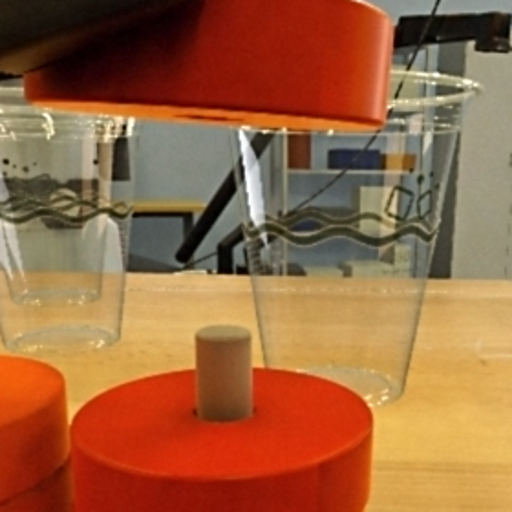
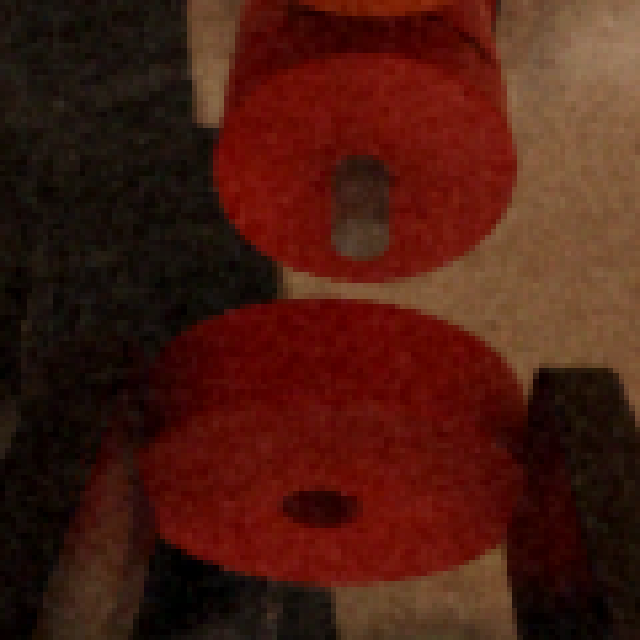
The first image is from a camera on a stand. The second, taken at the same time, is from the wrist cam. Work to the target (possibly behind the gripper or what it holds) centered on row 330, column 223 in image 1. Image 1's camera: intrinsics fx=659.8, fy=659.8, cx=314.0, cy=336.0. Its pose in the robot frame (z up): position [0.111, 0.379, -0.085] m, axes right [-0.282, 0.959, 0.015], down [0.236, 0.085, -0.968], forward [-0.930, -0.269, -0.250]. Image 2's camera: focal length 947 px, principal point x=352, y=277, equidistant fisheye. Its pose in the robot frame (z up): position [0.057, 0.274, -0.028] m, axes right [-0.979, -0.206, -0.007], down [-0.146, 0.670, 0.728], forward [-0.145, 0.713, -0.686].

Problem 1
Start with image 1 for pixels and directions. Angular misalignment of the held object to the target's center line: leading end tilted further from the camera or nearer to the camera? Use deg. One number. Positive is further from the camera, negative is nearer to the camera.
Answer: 1
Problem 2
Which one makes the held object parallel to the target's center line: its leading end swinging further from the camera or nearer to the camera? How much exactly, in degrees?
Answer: Nearer, 1 degree
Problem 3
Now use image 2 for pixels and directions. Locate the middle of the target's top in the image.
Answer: x=360, y=241
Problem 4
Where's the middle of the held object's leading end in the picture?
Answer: x=332, y=415
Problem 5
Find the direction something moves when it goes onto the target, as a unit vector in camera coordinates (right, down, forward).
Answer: [0.01, -0.73, 0.69]
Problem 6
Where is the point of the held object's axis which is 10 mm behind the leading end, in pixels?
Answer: x=328, y=509
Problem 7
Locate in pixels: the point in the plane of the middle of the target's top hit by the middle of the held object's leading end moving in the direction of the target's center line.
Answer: x=336, y=240
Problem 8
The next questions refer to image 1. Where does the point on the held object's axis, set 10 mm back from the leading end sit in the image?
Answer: x=214, y=16
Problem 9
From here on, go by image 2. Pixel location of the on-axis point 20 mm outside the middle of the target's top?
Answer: x=360, y=383
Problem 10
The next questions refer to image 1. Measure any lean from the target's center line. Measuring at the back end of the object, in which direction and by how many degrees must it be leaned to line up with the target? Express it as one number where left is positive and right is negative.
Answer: +3°
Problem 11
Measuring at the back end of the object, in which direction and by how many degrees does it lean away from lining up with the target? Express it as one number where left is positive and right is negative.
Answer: -3°
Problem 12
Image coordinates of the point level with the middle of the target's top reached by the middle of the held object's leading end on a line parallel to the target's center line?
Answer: x=217, y=335
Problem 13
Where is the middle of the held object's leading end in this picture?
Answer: x=212, y=118
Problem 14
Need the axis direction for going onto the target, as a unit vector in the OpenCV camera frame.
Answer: [-0.02, 0.97, 0.25]
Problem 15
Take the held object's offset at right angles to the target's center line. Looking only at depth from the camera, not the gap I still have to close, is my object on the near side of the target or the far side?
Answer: It's on the near side.
